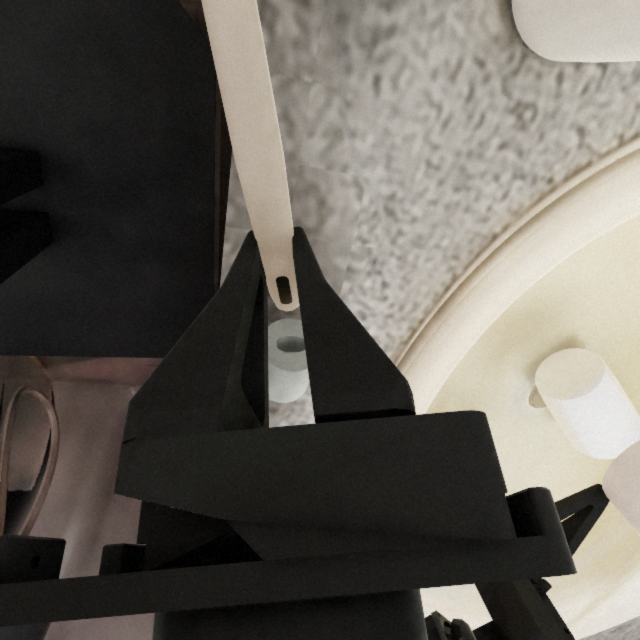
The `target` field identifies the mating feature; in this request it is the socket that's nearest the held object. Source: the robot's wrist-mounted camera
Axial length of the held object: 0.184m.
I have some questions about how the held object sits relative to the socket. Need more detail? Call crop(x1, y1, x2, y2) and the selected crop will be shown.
crop(210, 220, 380, 390)
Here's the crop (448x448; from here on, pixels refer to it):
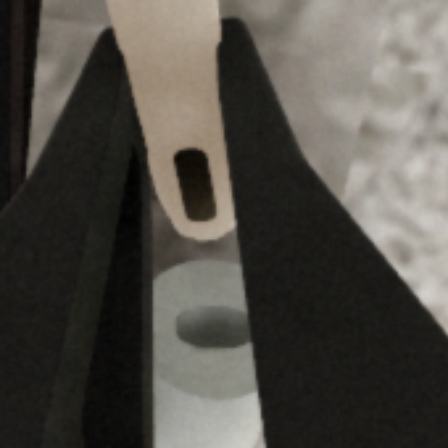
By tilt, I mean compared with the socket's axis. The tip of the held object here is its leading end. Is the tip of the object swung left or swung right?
It's swung right.
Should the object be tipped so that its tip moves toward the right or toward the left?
Its tip should move toward the left.
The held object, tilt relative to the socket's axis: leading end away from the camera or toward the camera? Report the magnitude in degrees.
Away, 4 degrees
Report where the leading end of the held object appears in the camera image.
x=207, y=231
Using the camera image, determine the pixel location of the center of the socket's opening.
x=215, y=327
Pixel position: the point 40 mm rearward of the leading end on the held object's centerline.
x=174, y=57
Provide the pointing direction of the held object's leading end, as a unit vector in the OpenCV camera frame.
[0.04, 0.51, 0.86]
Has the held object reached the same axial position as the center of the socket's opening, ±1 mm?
No
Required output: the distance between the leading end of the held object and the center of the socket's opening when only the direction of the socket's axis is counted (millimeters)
25 mm
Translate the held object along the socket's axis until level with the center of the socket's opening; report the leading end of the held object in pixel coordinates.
x=188, y=312
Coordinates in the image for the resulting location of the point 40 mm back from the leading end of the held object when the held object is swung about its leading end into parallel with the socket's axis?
x=249, y=53
